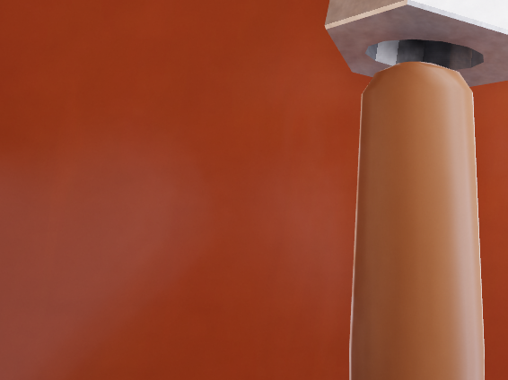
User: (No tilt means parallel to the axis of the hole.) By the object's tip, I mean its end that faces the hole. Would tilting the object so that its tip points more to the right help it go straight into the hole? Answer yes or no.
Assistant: yes
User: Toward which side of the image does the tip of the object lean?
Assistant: Left
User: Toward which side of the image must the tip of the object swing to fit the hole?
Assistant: Right
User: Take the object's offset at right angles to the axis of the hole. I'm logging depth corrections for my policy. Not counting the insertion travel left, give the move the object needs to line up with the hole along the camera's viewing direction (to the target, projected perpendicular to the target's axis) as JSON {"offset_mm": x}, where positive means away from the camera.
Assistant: {"offset_mm": 3}
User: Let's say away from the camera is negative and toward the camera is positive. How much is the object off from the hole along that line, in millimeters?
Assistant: +3 mm
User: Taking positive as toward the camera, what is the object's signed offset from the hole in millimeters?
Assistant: +3 mm
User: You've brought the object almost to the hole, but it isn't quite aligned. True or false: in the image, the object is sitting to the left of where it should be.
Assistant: True
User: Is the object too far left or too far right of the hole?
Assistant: left
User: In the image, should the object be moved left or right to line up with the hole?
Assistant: Right
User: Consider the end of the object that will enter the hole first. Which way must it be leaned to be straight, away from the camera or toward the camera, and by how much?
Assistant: Away from the camera, 12.0°
